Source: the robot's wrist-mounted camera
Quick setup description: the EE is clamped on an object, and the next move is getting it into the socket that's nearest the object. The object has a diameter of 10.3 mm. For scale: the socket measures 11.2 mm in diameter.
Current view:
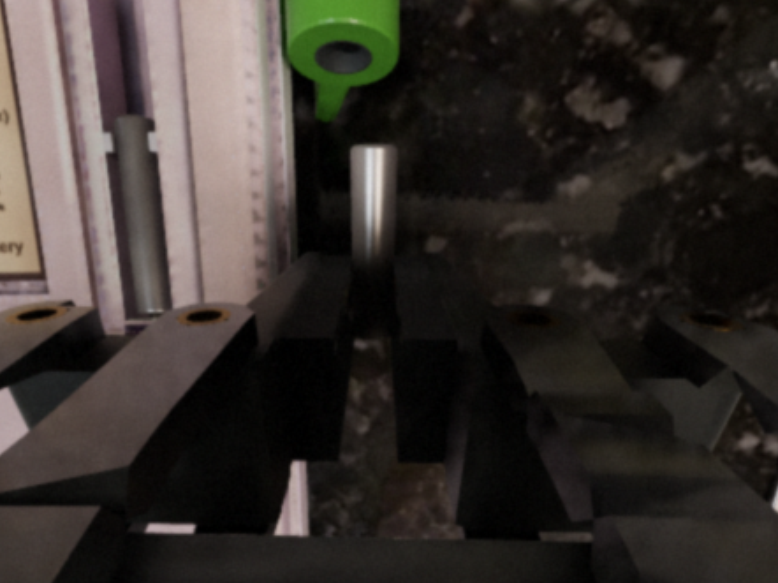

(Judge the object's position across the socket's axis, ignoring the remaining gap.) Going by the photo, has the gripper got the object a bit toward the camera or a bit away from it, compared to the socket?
A bit toward the camera, 1.8 mm.
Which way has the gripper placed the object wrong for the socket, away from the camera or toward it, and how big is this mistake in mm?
Toward the camera, 1.8 mm.
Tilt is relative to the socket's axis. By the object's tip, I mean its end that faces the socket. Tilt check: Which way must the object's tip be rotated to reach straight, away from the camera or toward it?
The tip must be rotated 14° away from the camera.
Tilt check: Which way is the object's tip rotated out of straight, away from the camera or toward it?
The tip is rotated 14° toward the camera.
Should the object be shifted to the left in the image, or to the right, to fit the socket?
It should be shifted to the left.
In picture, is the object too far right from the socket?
Yes
